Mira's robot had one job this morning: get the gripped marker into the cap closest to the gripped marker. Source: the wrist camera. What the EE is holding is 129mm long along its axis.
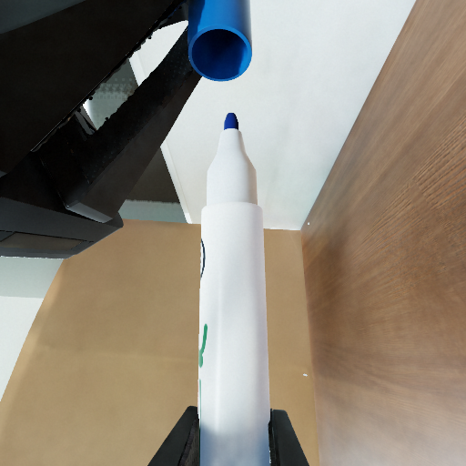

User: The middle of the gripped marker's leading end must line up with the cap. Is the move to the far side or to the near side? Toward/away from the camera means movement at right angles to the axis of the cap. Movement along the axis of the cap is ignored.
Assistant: Near side

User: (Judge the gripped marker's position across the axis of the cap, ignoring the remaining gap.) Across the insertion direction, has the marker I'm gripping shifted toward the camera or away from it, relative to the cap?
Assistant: It has shifted away from the camera.

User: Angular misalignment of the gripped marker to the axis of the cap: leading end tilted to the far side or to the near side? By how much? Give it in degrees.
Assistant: 1.4° to the far side

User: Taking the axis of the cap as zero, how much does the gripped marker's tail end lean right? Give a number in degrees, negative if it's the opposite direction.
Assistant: -0.4

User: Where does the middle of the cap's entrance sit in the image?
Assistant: (220, 57)

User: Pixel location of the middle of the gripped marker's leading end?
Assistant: (231, 113)

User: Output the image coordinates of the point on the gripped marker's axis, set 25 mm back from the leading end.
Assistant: (231, 200)

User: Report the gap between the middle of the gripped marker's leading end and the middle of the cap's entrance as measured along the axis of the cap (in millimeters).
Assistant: 8

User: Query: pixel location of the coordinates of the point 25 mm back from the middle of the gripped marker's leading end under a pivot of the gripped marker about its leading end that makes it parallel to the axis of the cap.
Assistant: (232, 201)

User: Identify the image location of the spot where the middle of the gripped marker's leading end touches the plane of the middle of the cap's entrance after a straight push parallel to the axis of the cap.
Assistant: (230, 87)

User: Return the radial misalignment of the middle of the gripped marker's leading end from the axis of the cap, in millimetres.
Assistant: 10
